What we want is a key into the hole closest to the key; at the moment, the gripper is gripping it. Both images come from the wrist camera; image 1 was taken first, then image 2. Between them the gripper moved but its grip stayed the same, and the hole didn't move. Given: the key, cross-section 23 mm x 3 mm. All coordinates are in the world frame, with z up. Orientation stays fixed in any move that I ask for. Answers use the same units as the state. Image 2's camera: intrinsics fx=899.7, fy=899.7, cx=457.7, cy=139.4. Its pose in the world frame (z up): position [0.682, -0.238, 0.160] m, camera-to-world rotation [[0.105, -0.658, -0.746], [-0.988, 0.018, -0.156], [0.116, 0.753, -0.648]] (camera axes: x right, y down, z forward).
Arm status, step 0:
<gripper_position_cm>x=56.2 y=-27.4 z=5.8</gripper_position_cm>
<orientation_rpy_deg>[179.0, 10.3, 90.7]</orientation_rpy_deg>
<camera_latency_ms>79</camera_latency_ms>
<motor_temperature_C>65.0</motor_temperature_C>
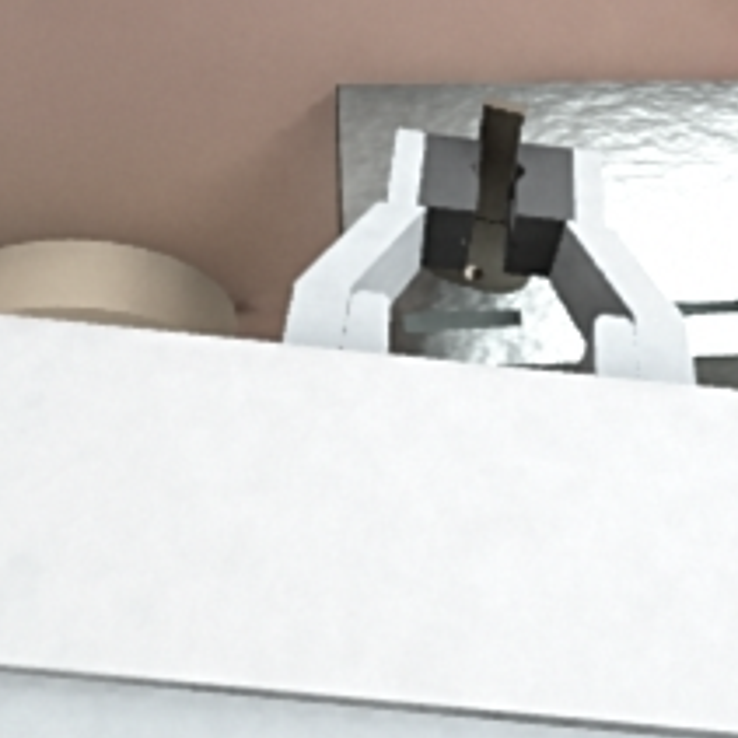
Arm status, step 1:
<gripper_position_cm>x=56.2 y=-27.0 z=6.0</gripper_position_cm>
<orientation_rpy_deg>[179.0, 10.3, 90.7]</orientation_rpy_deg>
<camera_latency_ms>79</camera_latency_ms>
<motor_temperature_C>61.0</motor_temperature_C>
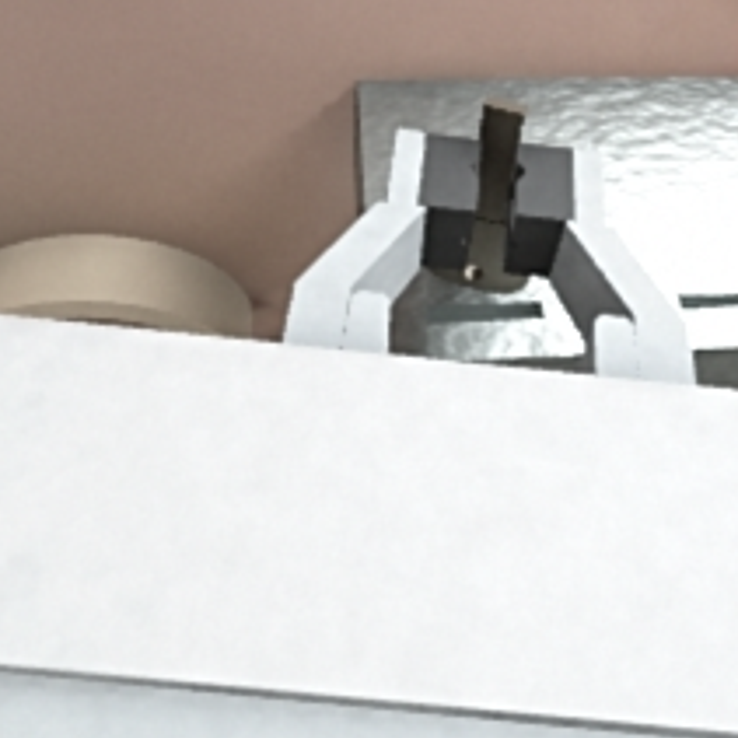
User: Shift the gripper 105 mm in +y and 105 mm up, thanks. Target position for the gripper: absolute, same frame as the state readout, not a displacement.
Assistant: x=56.2 y=-16.5 z=16.5
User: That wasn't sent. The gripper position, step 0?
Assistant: x=56.2 y=-27.4 z=5.8
